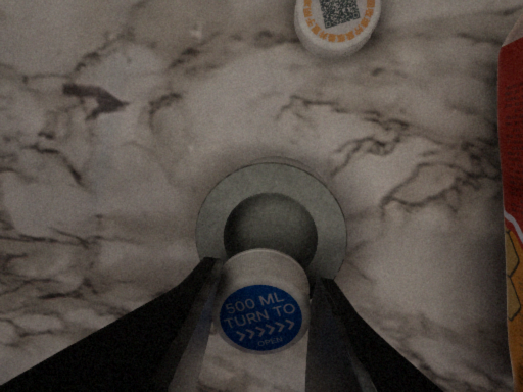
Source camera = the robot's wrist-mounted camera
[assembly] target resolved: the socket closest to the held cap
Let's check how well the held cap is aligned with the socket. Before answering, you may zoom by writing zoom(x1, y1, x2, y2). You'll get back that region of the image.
zoom(120, 92, 420, 392)
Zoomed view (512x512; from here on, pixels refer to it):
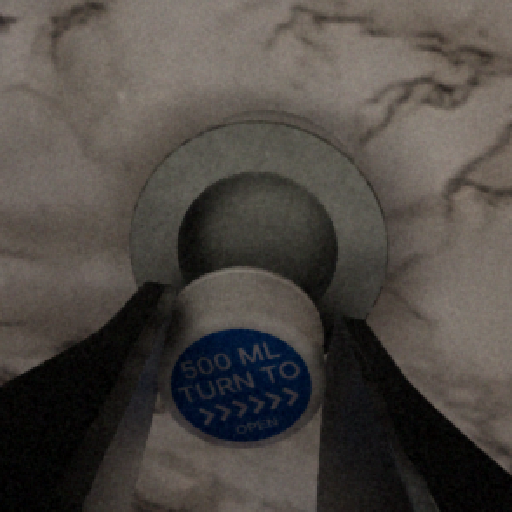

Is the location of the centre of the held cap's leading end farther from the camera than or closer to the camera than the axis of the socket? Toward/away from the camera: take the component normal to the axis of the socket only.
farther

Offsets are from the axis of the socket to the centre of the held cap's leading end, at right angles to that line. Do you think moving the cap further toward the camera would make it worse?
No

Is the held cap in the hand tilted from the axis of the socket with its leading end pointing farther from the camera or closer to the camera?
closer

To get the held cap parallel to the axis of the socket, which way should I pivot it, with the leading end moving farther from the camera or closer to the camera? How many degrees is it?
11.0° farther

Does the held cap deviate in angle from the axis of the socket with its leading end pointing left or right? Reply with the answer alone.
left

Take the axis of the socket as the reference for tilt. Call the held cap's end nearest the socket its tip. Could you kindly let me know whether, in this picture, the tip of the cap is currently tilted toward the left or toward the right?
The tip is tilted toward the left.
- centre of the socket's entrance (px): (256, 251)
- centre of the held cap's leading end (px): (243, 335)
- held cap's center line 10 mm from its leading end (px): (241, 368)
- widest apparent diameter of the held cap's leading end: 159 px
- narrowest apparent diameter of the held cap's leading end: 132 px
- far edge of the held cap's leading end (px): (228, 396)
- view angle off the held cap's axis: 36.2°
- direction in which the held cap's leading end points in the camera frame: [0.03, -0.37, 0.93]
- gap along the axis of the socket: 5.1 mm
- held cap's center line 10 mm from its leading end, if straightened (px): (238, 358)
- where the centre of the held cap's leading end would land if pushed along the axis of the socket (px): (245, 324)
